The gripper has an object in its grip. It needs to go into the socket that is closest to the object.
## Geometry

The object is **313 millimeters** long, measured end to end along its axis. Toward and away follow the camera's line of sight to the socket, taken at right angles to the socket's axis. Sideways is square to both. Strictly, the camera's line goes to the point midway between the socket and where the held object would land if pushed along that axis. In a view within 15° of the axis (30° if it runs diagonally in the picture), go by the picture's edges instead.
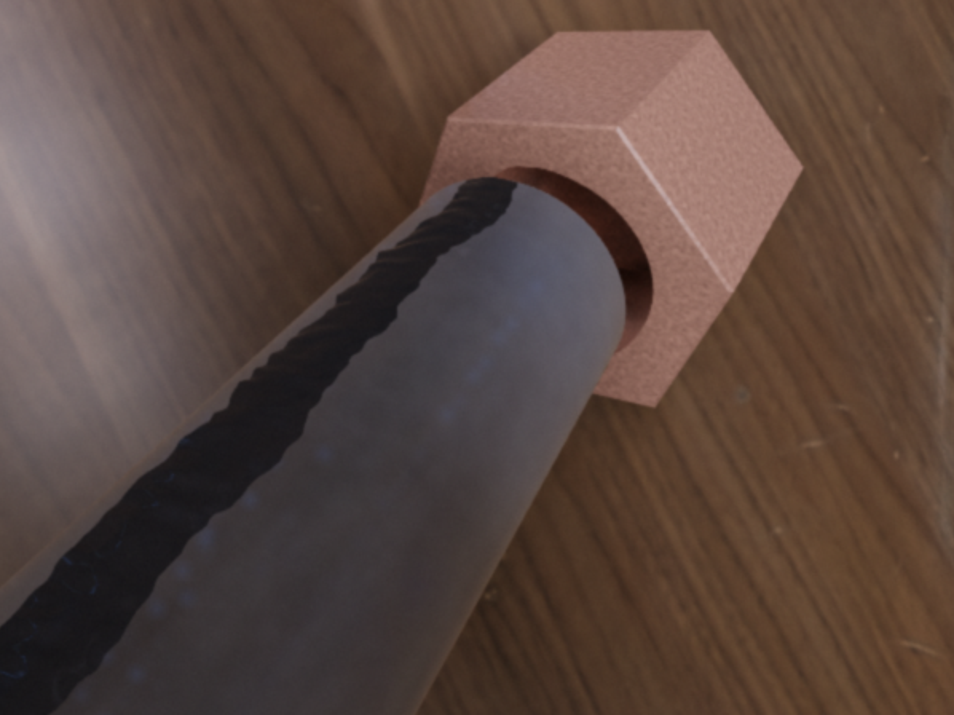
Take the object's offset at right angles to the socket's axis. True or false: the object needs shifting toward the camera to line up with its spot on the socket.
False
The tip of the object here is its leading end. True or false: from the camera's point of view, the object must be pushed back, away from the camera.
True
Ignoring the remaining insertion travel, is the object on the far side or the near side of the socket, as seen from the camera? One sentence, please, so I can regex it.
It is on the near side.
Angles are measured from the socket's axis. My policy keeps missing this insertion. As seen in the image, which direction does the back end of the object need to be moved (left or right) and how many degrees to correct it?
Left, 2 degrees
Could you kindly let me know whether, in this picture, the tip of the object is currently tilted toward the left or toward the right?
The tip is tilted toward the left.
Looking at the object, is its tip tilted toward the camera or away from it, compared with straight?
away
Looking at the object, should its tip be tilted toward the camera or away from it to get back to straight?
toward
